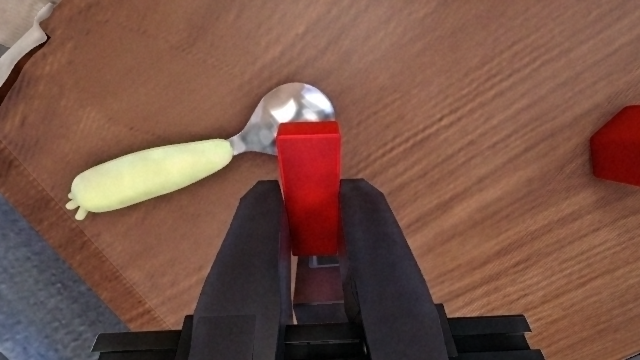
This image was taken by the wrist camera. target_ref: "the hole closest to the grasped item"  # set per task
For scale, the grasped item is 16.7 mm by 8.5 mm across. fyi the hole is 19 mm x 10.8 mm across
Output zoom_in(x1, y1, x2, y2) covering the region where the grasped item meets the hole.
zoom_in(210, 110, 420, 320)
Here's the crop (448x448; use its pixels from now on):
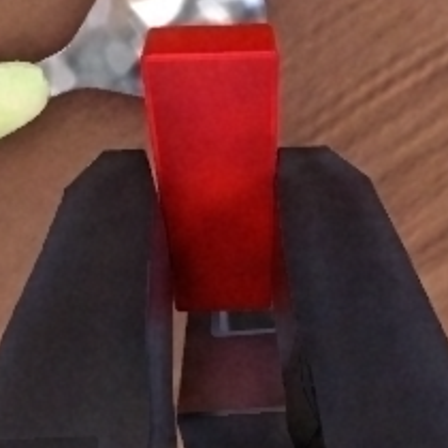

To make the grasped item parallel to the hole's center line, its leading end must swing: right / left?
right

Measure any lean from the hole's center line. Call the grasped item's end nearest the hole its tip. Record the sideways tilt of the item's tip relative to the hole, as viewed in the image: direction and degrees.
Left, 5°

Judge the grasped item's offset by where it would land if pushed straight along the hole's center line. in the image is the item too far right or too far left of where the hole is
too far left

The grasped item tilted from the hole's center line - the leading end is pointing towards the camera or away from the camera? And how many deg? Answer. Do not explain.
7° away

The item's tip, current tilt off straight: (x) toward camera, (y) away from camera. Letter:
y

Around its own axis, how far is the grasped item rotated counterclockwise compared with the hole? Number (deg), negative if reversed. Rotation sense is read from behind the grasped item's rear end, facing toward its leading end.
1

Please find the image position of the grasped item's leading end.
(223, 292)

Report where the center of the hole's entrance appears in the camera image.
(273, 304)

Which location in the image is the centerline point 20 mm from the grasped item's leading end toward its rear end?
(219, 210)

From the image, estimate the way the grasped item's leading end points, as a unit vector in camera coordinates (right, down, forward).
[0.02, 0.80, 0.60]

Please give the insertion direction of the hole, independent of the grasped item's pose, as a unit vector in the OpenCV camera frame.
[0.11, 0.86, 0.50]

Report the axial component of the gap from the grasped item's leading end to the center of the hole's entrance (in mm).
3.7

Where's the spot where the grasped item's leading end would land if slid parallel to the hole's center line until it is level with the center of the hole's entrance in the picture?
(226, 307)

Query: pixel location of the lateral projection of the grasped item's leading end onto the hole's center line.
(271, 289)

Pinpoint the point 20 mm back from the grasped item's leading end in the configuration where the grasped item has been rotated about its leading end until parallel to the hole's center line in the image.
(208, 200)
